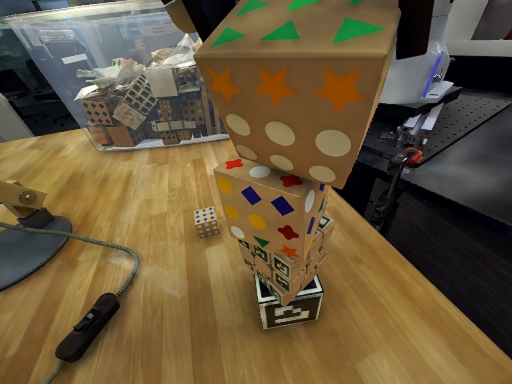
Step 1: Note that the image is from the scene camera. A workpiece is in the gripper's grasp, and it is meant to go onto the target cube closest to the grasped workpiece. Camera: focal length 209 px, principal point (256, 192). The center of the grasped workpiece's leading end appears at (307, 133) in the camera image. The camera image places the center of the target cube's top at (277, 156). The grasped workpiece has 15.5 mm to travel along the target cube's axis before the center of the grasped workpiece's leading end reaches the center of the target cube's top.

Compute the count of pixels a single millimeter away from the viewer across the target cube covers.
0.8
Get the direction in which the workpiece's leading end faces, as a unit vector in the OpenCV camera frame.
[0.22, 0.50, 0.84]
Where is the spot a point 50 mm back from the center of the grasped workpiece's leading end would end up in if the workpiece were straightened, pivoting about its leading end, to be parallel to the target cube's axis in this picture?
(314, 11)
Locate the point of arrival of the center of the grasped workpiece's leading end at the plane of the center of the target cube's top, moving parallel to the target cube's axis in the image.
(305, 158)
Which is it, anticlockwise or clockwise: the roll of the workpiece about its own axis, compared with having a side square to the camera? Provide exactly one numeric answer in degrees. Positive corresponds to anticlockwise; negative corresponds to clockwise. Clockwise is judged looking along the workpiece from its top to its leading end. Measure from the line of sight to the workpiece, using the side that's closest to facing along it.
-23
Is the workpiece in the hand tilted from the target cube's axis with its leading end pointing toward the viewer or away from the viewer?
away
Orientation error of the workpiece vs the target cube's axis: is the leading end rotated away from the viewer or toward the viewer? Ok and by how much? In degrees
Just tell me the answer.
away, 22°
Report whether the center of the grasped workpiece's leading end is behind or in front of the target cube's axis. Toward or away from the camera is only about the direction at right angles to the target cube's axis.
in front
